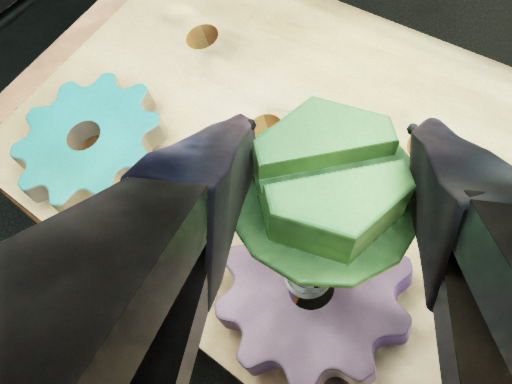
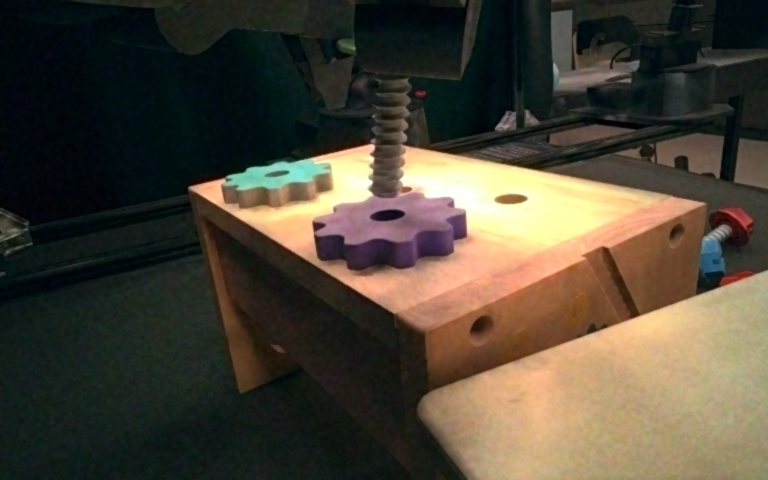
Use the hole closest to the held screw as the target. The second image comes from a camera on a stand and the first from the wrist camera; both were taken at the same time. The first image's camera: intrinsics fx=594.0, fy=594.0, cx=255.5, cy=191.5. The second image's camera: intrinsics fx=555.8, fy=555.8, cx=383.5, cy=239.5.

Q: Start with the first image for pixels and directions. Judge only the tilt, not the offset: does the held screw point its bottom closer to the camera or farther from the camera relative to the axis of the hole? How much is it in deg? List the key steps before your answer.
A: Bottom at (305, 278)
50 mm back along its center line: (324, 184)
If it were straight, that would be at (267, 176)
The difference has a component of 24.0 px closer to the camera
At about 4.8 px/mm, that's 24.0 / 4.8 = 5.0 mm
Its top leans asin(5.0 / 50) = 6° that way, so its bottom points farther from the camera
Answer: Farther, 6 degrees
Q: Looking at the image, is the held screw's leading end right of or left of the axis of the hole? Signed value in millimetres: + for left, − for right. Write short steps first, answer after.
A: Bottom at (305, 278), hole at (311, 287)
Gap along the axis ≈ 7.9 mm
Pushed straight in, it lands at (309, 289)
Its miss has a component of 2.1 px left
Scale that way ≈ 3.82 px/mm
Offset = 2.1 / 3.82 = 0.5 mm
Answer: 0.5
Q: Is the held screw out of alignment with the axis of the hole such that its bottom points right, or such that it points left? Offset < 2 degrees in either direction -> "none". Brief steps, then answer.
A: Bottom at (305, 278)
50 mm back along its center line: (324, 184)
If it were straight, that would be at (267, 176)
The difference has a component of 50.3 px right
At about 5.65 px/mm, that's 50.3 / 5.65 = 8.9 mm
Its top leans asin(8.9 / 50) = 10° that way, so its bottom points left
Answer: Left
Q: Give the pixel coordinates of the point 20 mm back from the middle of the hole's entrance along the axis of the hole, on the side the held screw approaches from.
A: (300, 257)
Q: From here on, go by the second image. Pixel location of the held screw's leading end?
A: (383, 193)
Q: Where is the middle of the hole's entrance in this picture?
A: (387, 214)
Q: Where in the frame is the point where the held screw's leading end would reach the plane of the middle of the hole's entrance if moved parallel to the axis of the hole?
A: (385, 215)
